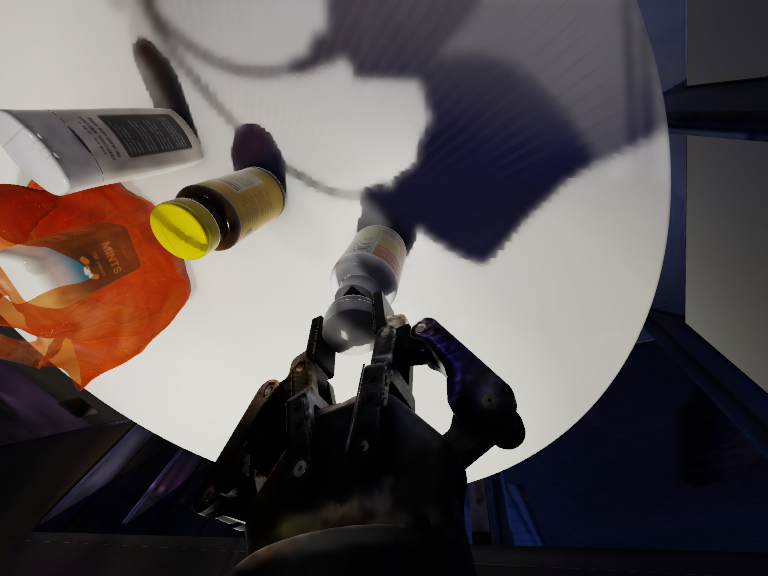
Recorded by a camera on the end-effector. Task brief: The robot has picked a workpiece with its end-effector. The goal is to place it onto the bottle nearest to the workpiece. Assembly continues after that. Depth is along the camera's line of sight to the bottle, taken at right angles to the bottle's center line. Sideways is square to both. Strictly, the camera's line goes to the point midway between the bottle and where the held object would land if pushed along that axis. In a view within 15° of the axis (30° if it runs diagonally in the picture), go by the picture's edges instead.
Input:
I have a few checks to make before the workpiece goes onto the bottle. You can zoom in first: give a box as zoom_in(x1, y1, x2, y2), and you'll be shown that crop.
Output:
zoom_in(300, 260, 400, 360)
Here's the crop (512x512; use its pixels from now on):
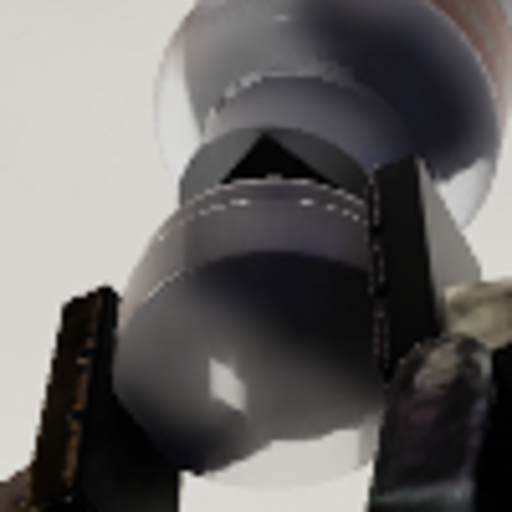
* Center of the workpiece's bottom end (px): (274, 291)
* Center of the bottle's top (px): (283, 220)
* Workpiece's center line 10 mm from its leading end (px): (274, 341)
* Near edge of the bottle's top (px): (320, 136)
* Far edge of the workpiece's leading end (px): (233, 390)
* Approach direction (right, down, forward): [0.17, -0.52, 0.84]
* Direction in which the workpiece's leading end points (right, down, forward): [-0.08, -0.54, 0.83]
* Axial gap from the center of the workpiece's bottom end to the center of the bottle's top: 19.5 mm
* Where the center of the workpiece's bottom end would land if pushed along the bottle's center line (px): (310, 209)
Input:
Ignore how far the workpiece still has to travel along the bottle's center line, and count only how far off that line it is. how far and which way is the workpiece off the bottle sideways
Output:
2.9 mm right
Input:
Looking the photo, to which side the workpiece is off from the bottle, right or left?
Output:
Right
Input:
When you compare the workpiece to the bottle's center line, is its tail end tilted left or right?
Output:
Right
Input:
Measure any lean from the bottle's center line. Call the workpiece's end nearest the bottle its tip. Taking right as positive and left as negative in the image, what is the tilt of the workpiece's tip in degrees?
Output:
-14°
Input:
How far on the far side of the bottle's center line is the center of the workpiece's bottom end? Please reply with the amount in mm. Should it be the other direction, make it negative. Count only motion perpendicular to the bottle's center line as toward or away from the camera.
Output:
-3.9
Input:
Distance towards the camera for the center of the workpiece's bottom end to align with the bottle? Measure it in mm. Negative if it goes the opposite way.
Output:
-3.9
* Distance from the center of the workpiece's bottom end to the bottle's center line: 4.9 mm
